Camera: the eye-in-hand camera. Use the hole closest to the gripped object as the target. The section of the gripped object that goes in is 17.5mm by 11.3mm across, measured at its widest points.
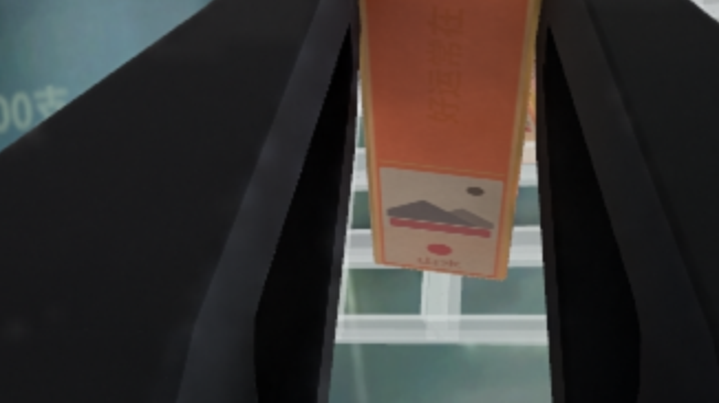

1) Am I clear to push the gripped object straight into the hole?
Not yet. Swing the gripped object's back end 14° left and 4° down in the image, pivoting on its lower end. Turn it 4° counterclockwise, as seen from its back end. Shift the gripped object 1 mm right and 4 mm up in the image. Then guide it straight in.
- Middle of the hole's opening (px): [487, 272]
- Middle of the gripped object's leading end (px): [444, 235]
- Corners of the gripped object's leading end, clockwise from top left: [384, 189], [514, 205], [505, 283], [372, 266]
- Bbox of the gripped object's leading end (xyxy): [372, 189, 514, 283]
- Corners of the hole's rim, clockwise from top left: [430, 232], [549, 230], [548, 314], [425, 314]
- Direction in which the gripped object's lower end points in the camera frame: [0.08, 0.50, 0.86]
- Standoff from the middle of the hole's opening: 29 mm
